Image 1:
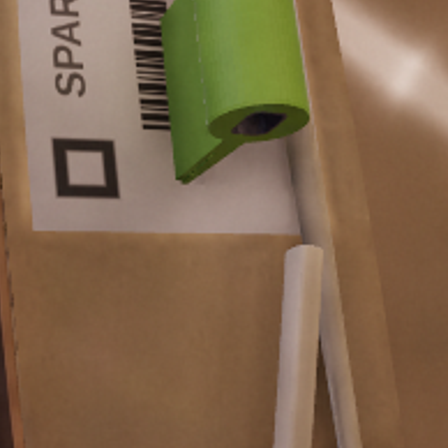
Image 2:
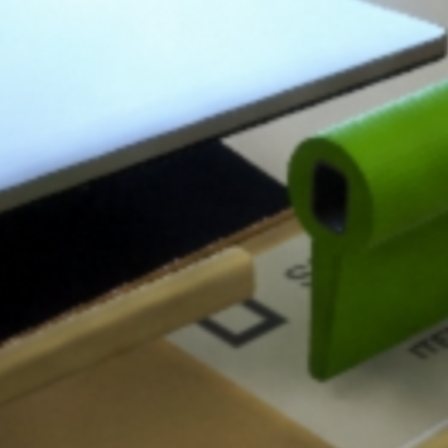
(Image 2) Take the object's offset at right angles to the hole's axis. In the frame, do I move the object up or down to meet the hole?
up

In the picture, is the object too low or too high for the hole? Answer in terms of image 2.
It's too low in the picture.

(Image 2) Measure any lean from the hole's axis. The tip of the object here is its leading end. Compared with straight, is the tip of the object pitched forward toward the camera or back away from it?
The tip is pitched forward toward the camera.

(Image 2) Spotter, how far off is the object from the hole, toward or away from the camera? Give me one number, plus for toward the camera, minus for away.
+3.2 mm

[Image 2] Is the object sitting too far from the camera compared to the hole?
No

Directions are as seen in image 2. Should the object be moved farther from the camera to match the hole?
Yes
